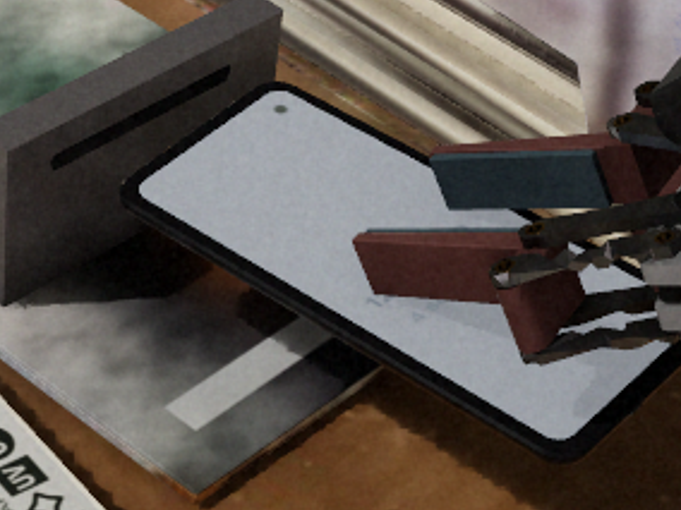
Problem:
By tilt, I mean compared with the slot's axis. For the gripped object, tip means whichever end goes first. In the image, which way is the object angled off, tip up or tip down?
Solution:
Tip down
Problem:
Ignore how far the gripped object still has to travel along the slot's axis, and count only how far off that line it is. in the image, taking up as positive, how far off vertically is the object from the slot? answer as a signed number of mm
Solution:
+3.9 mm
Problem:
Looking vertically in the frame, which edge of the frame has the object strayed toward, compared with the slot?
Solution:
The top edge
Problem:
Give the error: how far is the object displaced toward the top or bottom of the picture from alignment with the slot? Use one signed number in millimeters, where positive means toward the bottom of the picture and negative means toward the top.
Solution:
-3.9 mm
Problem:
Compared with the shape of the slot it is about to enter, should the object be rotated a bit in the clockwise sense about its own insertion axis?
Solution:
Yes
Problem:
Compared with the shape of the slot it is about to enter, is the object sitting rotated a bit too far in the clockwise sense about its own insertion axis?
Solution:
No
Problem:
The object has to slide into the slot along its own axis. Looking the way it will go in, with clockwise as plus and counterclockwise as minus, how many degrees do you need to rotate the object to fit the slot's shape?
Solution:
+5°
